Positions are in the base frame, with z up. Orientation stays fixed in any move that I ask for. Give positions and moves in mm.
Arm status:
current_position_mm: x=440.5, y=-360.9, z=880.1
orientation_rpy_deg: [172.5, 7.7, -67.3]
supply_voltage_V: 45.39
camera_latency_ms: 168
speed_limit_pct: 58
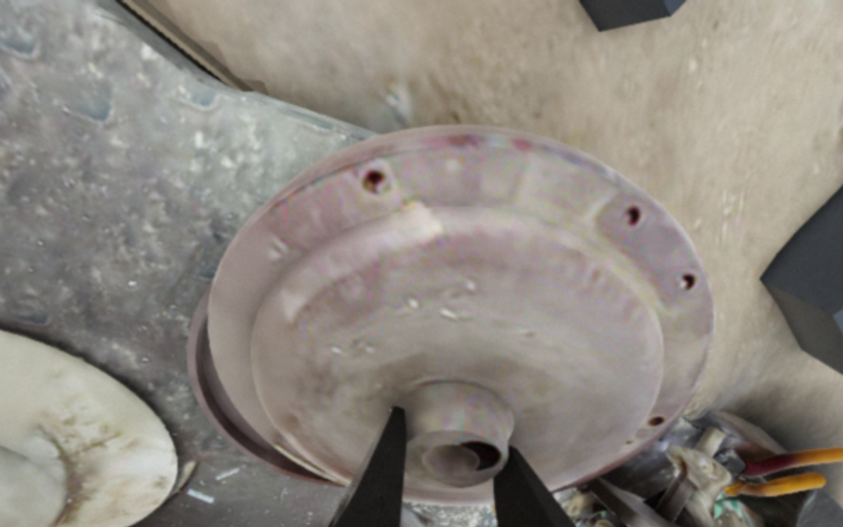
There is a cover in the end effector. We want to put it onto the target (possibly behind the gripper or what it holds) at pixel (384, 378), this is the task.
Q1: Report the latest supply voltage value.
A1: 45.39 V
